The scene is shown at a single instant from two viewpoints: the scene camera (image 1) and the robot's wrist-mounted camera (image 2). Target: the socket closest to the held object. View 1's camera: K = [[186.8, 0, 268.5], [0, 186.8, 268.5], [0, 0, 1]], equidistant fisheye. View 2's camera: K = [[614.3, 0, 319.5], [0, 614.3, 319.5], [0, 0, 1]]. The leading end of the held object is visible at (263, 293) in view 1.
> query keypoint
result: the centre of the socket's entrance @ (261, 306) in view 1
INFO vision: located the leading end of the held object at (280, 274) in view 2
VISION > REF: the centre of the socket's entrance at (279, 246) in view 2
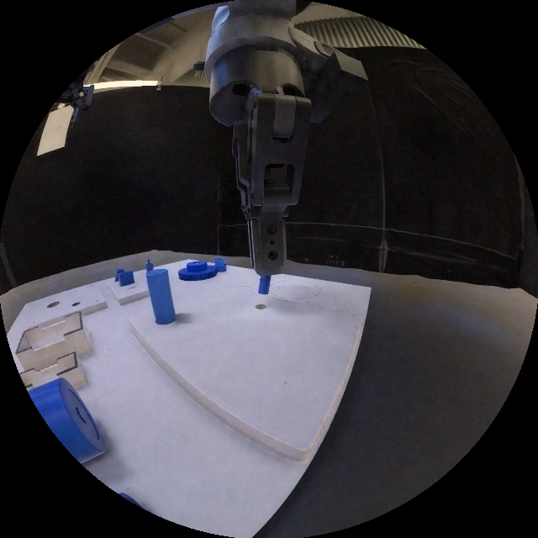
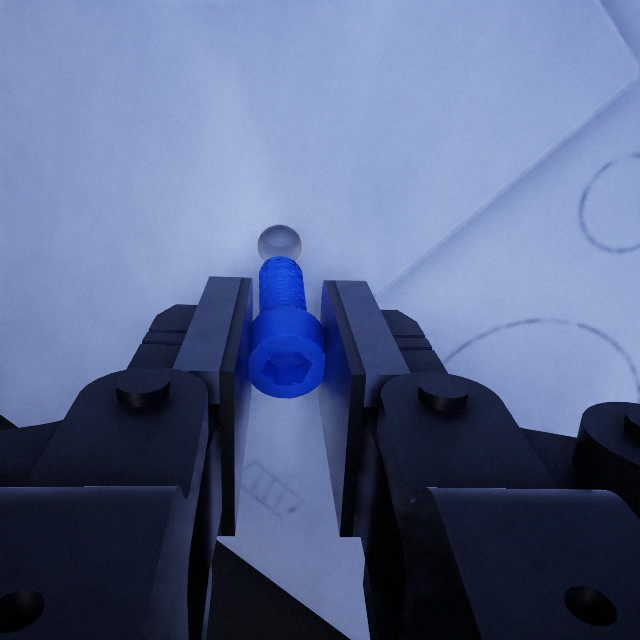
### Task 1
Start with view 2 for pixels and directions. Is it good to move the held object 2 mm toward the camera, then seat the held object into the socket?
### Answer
No. Tilt the held object's back end 3 degrees left and 11 degrees toward the camera, pivoting on its leading end. Then make that move, and push it straight in.
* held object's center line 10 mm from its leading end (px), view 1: (265, 280)
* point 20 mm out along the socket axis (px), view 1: (260, 282)
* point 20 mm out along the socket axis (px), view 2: (278, 280)
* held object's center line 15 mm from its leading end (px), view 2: (284, 319)
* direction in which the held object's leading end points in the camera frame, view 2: [-0.09, -0.58, 0.81]
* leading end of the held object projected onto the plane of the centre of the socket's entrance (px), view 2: (281, 256)
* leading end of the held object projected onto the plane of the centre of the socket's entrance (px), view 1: (263, 306)
